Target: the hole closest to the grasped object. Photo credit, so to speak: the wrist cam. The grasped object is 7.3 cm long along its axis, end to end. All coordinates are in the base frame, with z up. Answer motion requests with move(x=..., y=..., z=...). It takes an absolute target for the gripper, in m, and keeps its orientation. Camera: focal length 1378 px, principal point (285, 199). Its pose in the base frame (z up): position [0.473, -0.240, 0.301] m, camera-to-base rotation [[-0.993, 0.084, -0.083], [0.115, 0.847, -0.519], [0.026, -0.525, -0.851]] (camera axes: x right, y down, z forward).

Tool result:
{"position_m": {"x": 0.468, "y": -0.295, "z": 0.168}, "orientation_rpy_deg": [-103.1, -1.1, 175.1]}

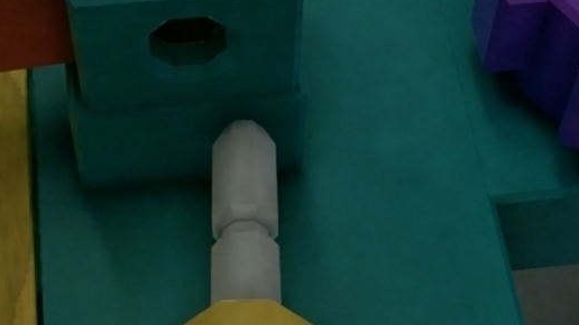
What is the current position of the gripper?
{"x": 0.468, "y": -0.295, "z": 0.168}
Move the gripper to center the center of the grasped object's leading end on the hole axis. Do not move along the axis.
move(x=0.474, y=-0.295, z=0.182)
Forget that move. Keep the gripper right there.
move(x=0.468, y=-0.295, z=0.168)
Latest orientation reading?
[-103.1, -1.1, 175.1]
